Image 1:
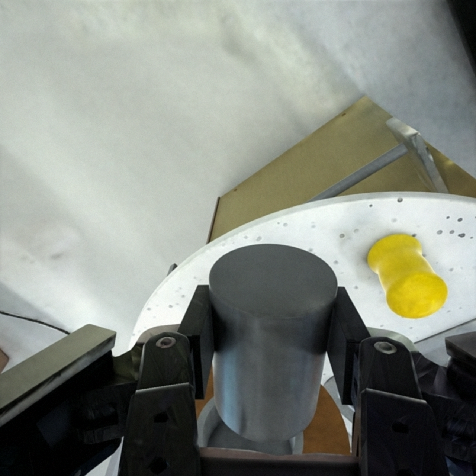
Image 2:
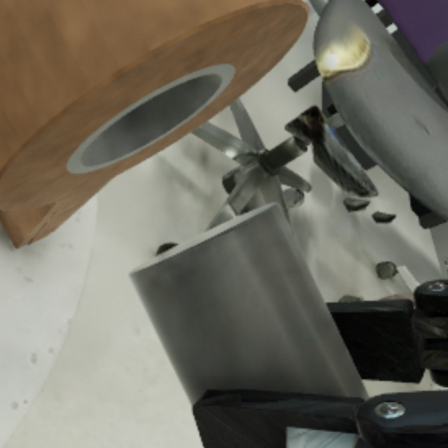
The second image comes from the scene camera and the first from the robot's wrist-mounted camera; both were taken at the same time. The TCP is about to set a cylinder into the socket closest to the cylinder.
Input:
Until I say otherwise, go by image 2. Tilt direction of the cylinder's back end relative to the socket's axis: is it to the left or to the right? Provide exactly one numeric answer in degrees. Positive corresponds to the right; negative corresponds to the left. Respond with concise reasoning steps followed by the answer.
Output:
Leading end at (201, 237)
30 mm back along its center line: (249, 338)
If it were straight, that would be at (258, 335)
The difference has a component of 9.0 px to the left
At about 3.79 px/mm, that's 9.0 / 3.79 = 2.4 mm
Its back end leans asin(2.4 / 30) = 5° that way, so its leading end points to the right
Answer: -5

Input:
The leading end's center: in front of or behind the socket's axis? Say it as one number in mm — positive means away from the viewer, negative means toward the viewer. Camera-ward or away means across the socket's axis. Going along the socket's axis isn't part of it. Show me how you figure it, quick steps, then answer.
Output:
Image 2: leading end at (201, 237), socket at (151, 123)
Image 1: leading end at (264, 393), socket at (248, 432)
Let g be the gap along the axis, d the offset away from image 2's camera, and s the offset to the right in image 2
s ≈ -3.7 mm
In image 2 it looks 31.4 mm out along the axis: 0.98 g + 0.22 d = 31.4
In image 1 it looks 7.2 mm across the axis (right is positive): -0.78 d - 0.62 s = 7.2
Solving: g = 33.5 mm, d = -6.3 mm
Answer: -6.3

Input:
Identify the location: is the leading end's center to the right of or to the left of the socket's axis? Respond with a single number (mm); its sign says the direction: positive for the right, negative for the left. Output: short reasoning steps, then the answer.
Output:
Leading end at (201, 237), socket at (151, 123)
Gap along the axis ≈ 33.6 mm
Pushed straight in, it lands at (136, 126)
Its miss has a component of 14.0 px to the left
Scale that way ≈ 3.76 px/mm
Offset = 14.0 / 3.76 = 3.7 mm
Answer: -3.7

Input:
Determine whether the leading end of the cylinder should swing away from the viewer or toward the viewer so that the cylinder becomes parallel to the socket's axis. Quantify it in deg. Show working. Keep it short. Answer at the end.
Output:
Leading end at (201, 237)
30 mm back along its center line: (249, 338)
If it were straight, that would be at (258, 335)
The difference has a component of 0.9 px away from the viewer
At about 0.89 px/mm, that's 0.9 / 0.89 = 1.0 mm
Its back end leans asin(1.0 / 30) = 2° that way, so its leading end points toward the viewer
Answer: Away, 2°

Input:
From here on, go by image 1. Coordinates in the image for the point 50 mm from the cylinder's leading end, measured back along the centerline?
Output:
(270, 300)

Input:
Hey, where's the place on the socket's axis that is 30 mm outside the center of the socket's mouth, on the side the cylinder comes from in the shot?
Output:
(248, 396)

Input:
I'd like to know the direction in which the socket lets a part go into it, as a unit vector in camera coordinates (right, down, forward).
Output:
[0.02, 0.84, 0.55]

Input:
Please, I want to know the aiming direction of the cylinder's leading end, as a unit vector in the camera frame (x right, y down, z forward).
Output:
[0.00, 0.88, 0.48]

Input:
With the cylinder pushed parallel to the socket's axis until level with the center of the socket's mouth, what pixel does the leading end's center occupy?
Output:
(263, 434)

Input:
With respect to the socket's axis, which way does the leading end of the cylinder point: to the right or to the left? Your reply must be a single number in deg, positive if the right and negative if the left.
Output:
-1
